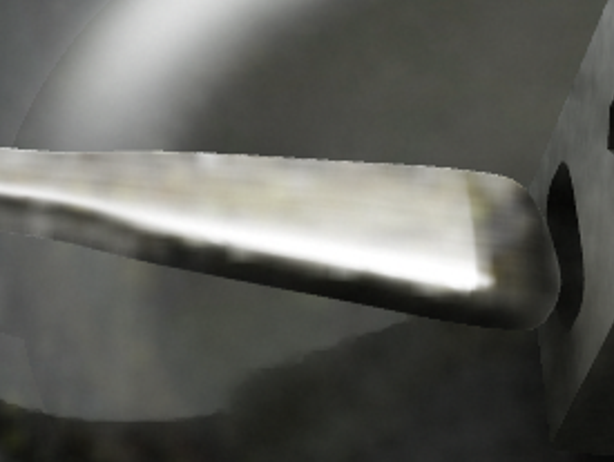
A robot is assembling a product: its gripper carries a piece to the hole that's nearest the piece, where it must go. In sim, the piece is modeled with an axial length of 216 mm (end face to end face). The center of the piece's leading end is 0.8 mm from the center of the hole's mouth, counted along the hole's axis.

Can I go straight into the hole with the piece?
No. Swing the piece's back end 9° away from the viewer, pivoting on its leading end. Move the piece 1.7 mm toward the top of the picture and 1.6 mm toward the viewer. Then push it straight in.
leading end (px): [553, 256]
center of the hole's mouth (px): [564, 244]
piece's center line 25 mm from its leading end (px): [365, 234]
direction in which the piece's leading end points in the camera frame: [0.88, 0.15, 0.46]
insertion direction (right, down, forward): [0.94, 0.16, 0.31]
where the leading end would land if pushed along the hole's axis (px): [558, 257]
